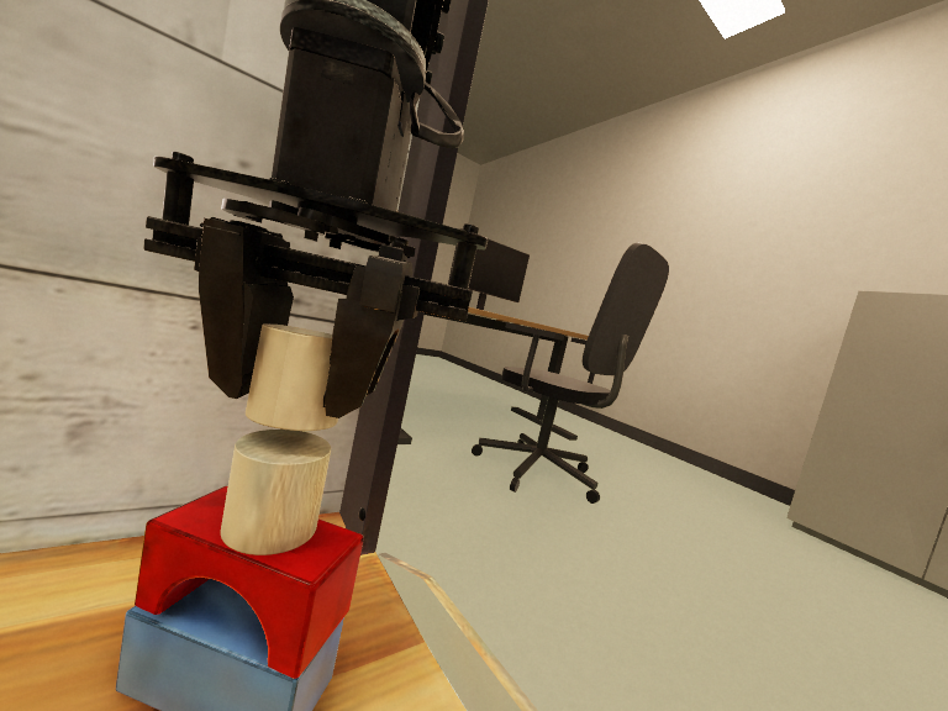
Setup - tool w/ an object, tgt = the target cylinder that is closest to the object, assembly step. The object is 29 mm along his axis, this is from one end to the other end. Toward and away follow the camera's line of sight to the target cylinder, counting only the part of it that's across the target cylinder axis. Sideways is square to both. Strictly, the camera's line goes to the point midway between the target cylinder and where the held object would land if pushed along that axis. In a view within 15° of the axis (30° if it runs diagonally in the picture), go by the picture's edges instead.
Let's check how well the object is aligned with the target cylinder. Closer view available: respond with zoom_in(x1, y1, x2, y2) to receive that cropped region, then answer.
zoom_in(220, 300, 420, 500)
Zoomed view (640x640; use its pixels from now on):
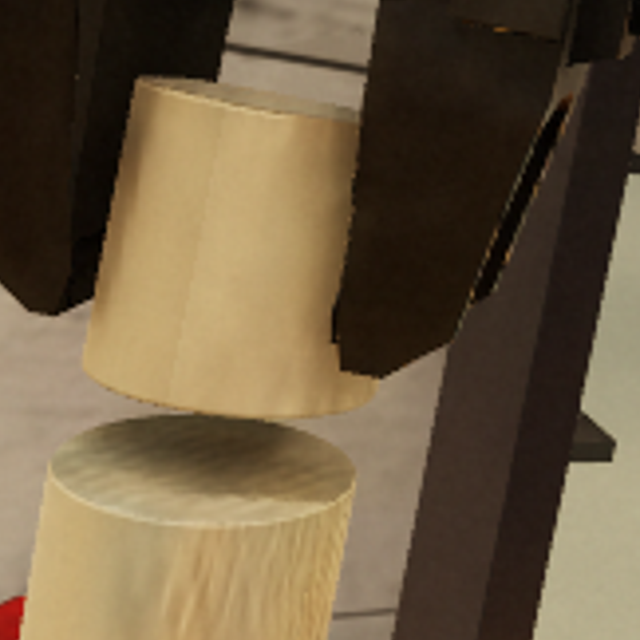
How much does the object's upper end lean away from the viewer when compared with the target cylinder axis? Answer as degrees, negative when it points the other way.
+3
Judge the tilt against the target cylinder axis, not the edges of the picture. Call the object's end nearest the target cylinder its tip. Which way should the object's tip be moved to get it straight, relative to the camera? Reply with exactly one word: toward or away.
away
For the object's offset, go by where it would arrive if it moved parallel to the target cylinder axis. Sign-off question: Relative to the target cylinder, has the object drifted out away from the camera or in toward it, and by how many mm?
Out away from the camera, 4.9 mm
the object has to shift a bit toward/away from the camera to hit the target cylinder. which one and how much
toward, 4.9 mm
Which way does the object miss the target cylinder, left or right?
right
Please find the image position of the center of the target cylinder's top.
(211, 461)
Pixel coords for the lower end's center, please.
(236, 377)
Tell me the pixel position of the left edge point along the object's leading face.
(81, 362)
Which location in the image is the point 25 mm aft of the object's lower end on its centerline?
(282, 145)
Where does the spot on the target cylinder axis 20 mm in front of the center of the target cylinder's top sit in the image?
(245, 271)
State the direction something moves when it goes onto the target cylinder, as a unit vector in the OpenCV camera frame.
[-0.21, 0.97, 0.10]
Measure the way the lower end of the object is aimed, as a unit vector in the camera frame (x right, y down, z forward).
[-0.21, 0.98, 0.04]
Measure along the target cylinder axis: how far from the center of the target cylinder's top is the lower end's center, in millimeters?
7.3 mm
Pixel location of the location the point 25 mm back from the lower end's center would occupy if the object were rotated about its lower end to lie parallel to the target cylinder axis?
(276, 146)
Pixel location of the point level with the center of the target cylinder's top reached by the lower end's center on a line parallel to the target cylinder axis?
(224, 443)
